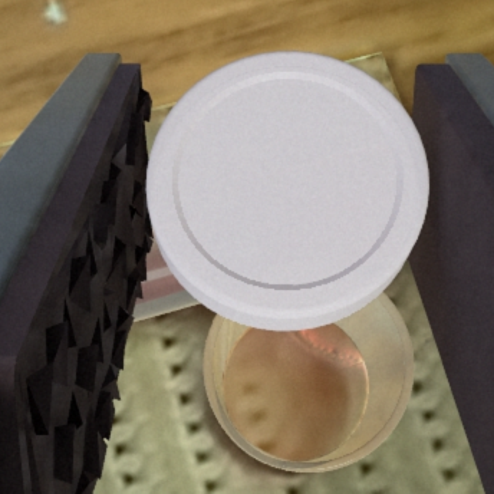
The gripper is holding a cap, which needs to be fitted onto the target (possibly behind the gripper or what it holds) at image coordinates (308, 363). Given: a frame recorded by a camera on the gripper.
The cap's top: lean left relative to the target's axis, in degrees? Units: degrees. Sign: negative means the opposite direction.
1
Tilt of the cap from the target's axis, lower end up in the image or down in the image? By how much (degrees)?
2° down
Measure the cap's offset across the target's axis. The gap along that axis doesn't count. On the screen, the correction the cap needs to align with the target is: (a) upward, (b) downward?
(b) downward
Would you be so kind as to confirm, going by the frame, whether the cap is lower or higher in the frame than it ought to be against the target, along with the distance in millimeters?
Higher, 12.5 mm
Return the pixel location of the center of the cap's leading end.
x=285, y=198
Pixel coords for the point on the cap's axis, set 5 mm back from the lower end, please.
x=286, y=179
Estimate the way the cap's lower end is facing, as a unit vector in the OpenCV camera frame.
[0.02, 0.29, 0.96]
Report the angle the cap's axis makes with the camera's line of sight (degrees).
18
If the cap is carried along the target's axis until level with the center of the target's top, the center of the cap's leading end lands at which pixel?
x=277, y=241
